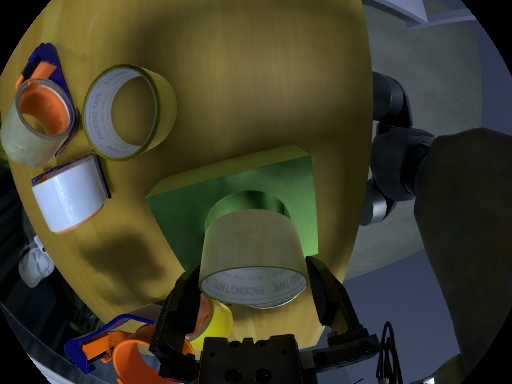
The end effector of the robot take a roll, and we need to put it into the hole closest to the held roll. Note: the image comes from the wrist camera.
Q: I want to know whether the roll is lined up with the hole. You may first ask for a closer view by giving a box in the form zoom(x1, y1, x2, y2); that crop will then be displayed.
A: zoom(180, 110, 350, 280)
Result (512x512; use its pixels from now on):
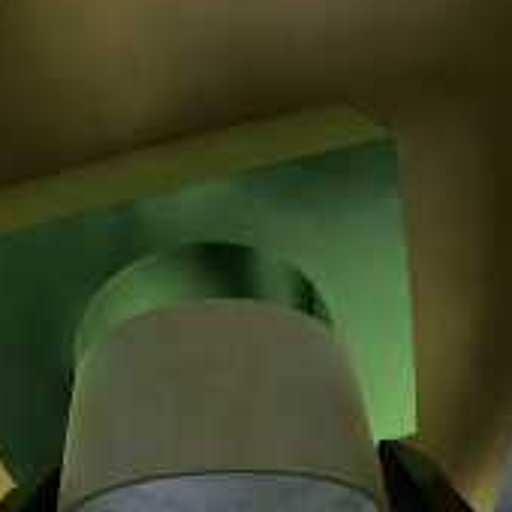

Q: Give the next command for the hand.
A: Tilt the roll's tail end 5° to the right and 15° toward the viewer, pivoting on its leading end. Move the roll 1 mm to the left and 1 mm away from the viewer. Then push it straight in.

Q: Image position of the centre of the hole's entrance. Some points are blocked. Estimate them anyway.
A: (206, 362)

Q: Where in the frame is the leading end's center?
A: (216, 395)

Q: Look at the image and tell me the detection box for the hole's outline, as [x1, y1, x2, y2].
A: [75, 242, 334, 456]

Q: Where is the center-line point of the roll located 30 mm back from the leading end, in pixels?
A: (220, 490)

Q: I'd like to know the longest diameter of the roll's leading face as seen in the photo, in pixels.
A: 281 px

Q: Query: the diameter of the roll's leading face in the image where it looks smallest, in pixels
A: 165 px

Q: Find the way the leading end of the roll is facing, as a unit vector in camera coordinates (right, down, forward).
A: [-0.05, -0.64, 0.76]

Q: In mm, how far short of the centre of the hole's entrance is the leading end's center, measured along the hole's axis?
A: 17 mm

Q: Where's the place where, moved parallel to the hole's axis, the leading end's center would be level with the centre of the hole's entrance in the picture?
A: (211, 360)

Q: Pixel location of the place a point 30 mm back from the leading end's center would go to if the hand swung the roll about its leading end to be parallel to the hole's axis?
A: (229, 471)

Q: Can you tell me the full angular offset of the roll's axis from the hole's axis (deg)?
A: 16°
